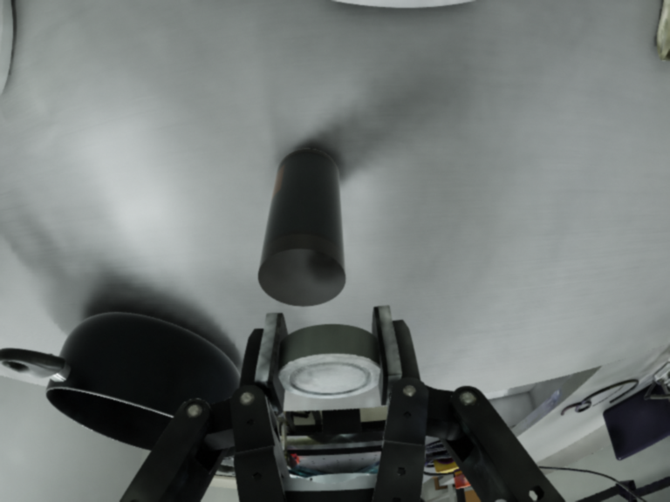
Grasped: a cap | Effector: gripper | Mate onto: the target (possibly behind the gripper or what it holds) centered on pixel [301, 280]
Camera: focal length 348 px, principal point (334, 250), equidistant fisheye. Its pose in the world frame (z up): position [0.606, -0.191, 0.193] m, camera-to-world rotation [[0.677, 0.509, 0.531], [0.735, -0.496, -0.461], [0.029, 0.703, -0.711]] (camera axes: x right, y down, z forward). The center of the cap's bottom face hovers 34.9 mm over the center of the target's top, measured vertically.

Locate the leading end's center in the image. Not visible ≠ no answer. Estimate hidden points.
(329, 351)

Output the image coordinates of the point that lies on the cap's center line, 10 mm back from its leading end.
(330, 373)

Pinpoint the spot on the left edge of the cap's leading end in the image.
(278, 351)

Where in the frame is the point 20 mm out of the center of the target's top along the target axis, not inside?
(300, 316)

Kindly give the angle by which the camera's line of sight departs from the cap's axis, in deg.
62 degrees

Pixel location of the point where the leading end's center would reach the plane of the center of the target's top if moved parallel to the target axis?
(327, 284)

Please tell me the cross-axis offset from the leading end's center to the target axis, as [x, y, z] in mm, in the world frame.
[-10.2, -6.5, 0.0]

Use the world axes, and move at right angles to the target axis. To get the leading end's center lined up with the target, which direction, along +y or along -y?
-y

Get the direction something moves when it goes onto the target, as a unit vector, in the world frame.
[0.00, 0.00, -1.00]

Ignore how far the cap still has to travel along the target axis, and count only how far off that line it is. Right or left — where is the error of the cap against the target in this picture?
Right

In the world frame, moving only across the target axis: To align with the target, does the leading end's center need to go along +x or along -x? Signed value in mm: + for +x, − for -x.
-10

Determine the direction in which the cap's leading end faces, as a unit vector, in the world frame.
[-0.02, -0.01, -1.00]

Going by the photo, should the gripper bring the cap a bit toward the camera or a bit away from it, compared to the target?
A bit toward the camera, 2 mm.
